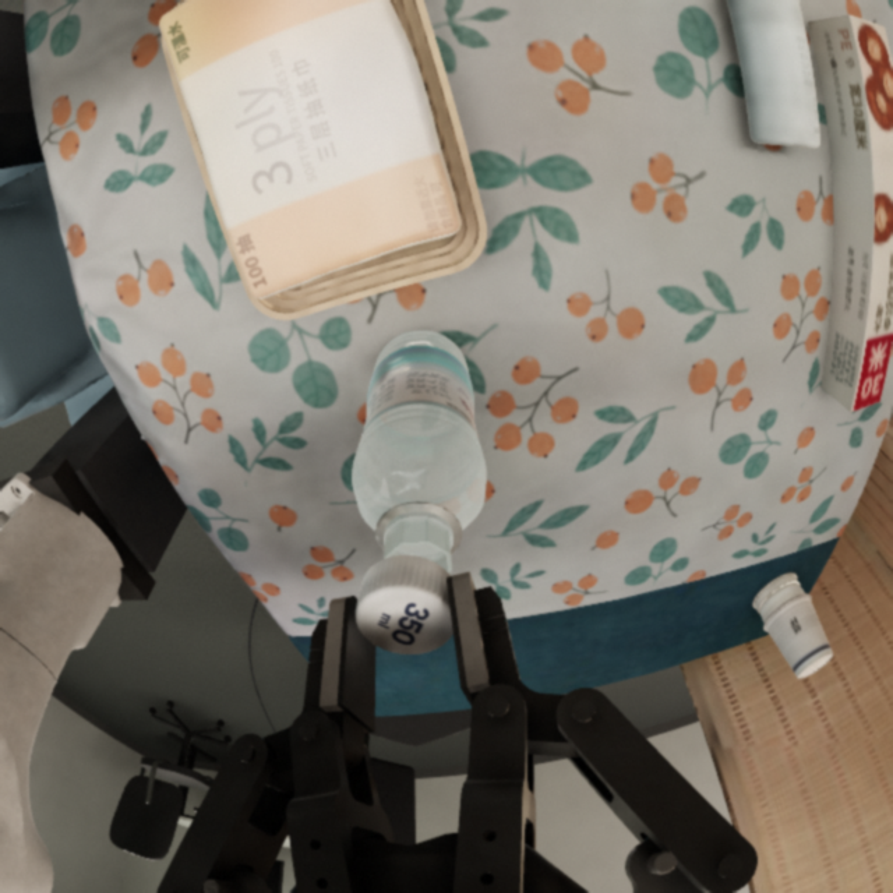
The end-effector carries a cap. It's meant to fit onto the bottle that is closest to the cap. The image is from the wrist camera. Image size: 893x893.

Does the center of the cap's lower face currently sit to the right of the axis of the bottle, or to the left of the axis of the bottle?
Left

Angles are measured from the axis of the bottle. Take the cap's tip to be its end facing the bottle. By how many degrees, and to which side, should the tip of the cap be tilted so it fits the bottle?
4° to the left

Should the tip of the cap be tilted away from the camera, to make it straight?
No

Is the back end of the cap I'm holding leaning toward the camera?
Yes.

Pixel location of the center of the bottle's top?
[418, 564]

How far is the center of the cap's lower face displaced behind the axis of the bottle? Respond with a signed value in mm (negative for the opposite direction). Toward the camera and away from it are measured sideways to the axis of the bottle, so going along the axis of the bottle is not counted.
-6

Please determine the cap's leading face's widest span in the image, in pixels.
95

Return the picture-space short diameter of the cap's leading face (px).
68

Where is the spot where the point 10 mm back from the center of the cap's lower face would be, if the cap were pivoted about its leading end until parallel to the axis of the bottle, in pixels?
[408, 617]

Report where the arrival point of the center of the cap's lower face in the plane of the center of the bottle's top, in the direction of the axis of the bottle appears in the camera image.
[409, 551]

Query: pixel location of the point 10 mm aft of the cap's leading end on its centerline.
[406, 613]

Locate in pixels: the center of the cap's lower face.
[408, 591]

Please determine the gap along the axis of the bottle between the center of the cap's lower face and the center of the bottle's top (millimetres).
17

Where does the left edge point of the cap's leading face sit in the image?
[362, 588]

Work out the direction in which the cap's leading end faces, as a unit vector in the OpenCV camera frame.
[0.01, -0.41, 0.91]

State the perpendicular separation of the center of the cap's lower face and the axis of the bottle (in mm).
7
